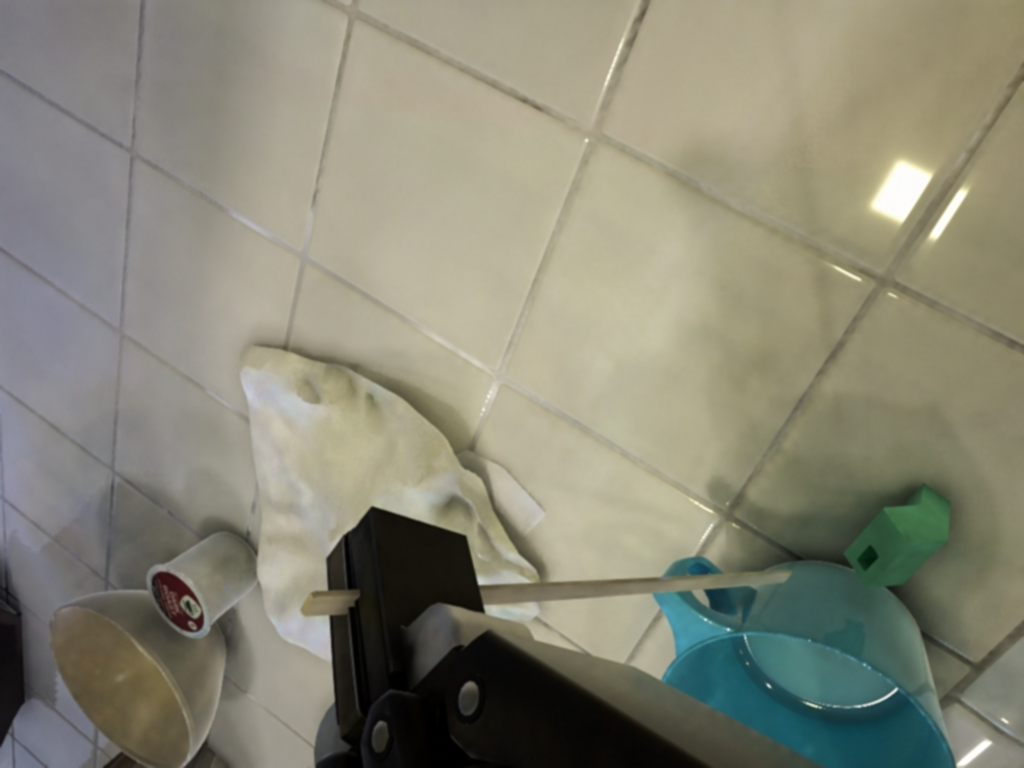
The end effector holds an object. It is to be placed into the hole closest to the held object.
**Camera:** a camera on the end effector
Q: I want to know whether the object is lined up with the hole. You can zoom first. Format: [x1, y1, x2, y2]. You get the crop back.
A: [680, 410, 920, 650]
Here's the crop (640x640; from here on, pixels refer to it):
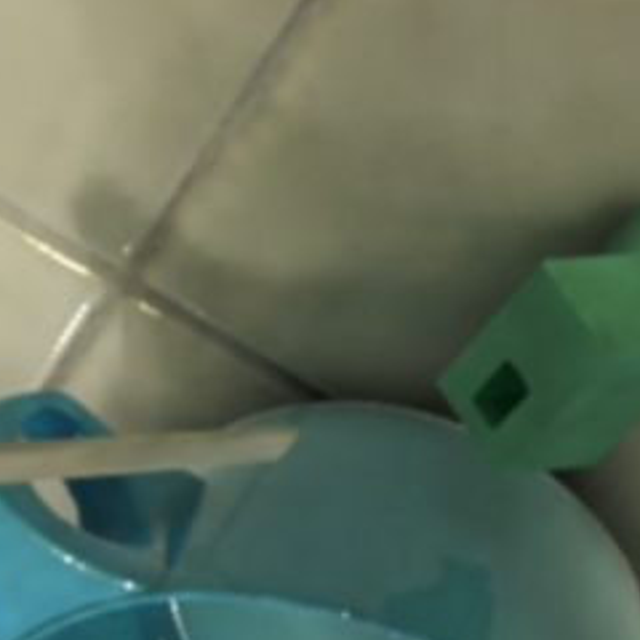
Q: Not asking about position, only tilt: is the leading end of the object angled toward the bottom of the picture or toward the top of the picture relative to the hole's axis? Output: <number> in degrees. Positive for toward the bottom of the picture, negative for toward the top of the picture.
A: 1.4
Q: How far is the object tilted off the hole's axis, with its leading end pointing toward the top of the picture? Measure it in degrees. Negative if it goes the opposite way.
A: -1.4
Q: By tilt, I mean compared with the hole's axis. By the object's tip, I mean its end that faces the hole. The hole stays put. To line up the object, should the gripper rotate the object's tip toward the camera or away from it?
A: Rotate the tip 26.0° toward the camera.
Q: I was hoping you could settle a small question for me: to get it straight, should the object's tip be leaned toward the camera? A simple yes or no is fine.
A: Yes
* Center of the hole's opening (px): [500, 395]
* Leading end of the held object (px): [285, 442]
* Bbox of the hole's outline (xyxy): [470, 357, 531, 432]
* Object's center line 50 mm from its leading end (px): [77, 455]
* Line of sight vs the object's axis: 24.0°
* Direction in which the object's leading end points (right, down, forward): [0.67, 0.15, 0.73]
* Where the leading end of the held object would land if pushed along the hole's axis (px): [504, 418]
